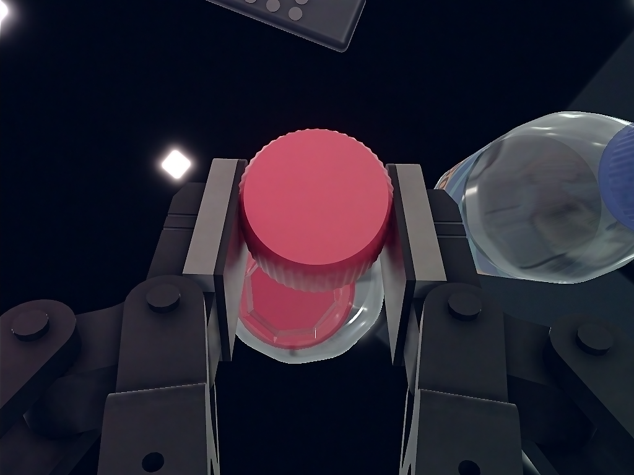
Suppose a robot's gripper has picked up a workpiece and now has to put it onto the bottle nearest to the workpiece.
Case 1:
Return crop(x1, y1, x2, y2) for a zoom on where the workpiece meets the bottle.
crop(90, 70, 460, 440)
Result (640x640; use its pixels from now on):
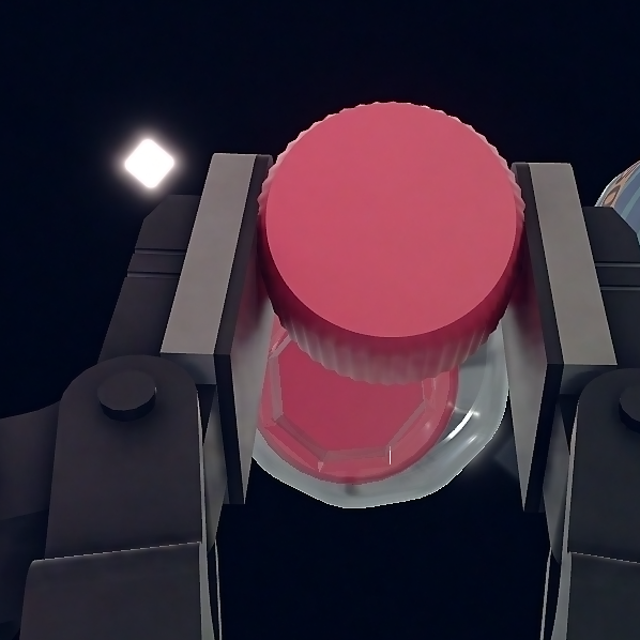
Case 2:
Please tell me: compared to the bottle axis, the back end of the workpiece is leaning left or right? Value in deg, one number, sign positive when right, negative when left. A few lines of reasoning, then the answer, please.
Leading end at (389, 263)
10 mm back along its center line: (390, 235)
If it were straight, that would be at (389, 258)
The difference has a component of 1.5 px right
At about 8.86 px/mm, that's 1.5 / 8.86 = 0.2 mm
Its back end leans asin(0.2 / 10) = 1° that way, so its leading end points left
So: 1
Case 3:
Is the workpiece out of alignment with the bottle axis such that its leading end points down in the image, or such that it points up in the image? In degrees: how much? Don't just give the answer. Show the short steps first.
Leading end at (389, 263)
10 mm back along its center line: (390, 235)
If it were straight, that would be at (389, 258)
The difference has a component of 24.0 px up in the image
At about 8.85 px/mm, that's 24.0 / 8.85 = 2.7 mm
Its back end leans asin(2.7 / 10) = 16° that way, so its leading end points down in the image
So: Down, 16 deg
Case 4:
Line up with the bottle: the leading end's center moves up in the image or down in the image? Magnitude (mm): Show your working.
Leading end at (389, 263), bottle at (346, 383)
Gap along the axis ≈ 14.7 mm
Pushed straight on, it lands at (390, 268)
Its miss has a component of 114.8 px up in the image
Scale that way ≈ 7.42 px/mm
Offset = 114.8 / 7.42 = 15.5 mm
So: Down, 15.5 mm
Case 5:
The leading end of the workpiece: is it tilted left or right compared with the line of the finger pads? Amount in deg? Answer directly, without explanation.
0 deg
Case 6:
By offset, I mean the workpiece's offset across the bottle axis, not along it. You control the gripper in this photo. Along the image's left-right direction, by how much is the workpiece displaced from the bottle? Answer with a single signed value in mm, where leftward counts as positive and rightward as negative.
-5.9 mm
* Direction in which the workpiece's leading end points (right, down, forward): [-0.01, 0.29, 0.96]
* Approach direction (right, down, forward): [0.01, 0.02, 1.00]
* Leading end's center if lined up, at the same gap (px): (341, 390)
